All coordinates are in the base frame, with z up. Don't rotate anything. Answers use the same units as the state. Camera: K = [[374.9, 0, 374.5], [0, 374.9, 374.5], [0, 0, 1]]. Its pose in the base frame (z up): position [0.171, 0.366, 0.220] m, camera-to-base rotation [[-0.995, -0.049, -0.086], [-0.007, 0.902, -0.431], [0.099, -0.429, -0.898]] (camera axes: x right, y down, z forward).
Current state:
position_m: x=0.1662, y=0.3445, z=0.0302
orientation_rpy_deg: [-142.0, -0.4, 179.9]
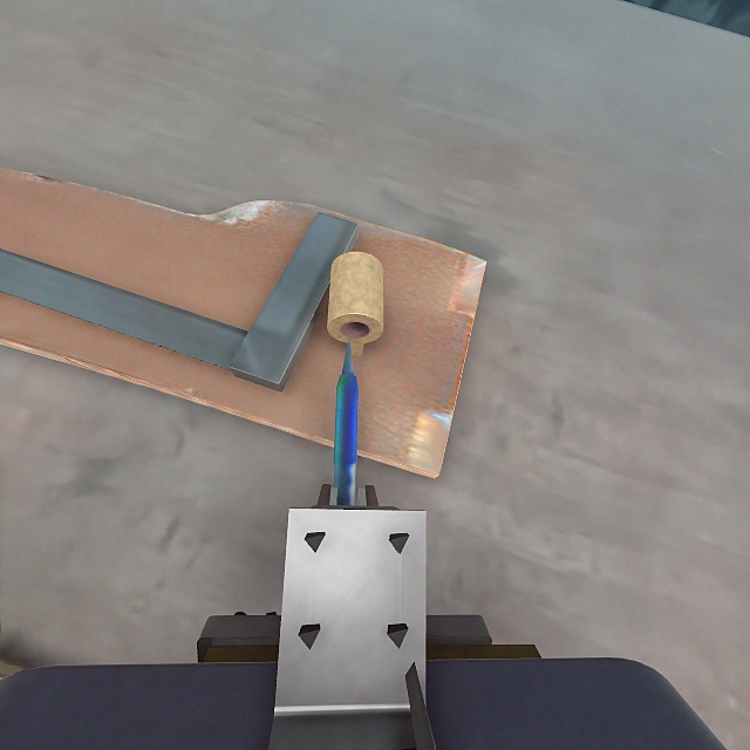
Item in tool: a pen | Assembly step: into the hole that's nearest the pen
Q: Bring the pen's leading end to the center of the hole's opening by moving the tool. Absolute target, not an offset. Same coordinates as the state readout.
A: x=0.1628, y=0.3345, z=0.0271
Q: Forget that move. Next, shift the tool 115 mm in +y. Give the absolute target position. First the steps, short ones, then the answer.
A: Now at x=0.1662, y=0.3445, z=0.0302
Move by x=0.0000, y=0.1150, z=0.0000
x: 0.1662 + 0.0000 = 0.1662
y: 0.3445 + 0.1150 = 0.4595
z: 0.0302 + 0.0000 = 0.0302
Answer: x=0.1662, y=0.4595, z=0.0302
